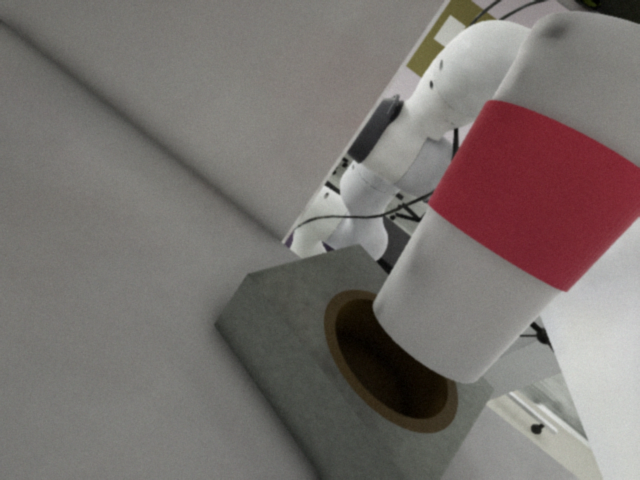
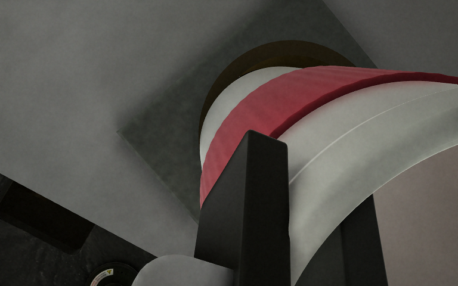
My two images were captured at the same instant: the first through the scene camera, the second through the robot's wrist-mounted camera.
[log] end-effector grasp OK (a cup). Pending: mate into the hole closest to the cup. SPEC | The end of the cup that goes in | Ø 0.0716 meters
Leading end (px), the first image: (424,337)
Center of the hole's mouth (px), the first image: (392,352)
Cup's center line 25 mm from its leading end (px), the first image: (450,302)
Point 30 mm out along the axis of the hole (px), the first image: (428,319)
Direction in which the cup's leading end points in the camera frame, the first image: [-0.49, 0.82, 0.28]
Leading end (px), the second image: (277,144)
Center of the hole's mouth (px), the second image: (294,136)
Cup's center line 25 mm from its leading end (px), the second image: (292,159)
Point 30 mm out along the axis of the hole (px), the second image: (315,133)
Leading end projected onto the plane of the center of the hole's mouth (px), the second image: (269,145)
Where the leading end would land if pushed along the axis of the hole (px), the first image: (407,352)
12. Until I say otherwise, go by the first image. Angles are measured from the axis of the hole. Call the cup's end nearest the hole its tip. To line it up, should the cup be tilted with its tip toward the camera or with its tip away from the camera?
Tilt it 10° with its tip away from the camera.
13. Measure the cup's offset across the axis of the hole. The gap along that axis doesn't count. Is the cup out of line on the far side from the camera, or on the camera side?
On the far side from the camera, 11.6 mm.
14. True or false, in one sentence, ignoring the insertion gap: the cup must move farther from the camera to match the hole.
False, it must not move farther from the camera.
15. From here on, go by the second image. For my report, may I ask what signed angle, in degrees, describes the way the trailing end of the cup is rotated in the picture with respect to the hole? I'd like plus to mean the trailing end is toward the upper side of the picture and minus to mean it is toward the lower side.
-14°
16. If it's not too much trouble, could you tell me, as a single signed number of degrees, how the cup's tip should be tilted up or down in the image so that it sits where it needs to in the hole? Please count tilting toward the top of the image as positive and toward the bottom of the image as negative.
-14°
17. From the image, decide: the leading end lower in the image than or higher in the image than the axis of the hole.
Lower
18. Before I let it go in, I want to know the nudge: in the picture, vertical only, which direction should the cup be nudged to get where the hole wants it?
Up
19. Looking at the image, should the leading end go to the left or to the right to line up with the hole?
Right
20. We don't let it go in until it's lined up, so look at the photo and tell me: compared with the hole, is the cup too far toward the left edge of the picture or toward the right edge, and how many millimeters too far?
Toward the left edge, 12.1 mm
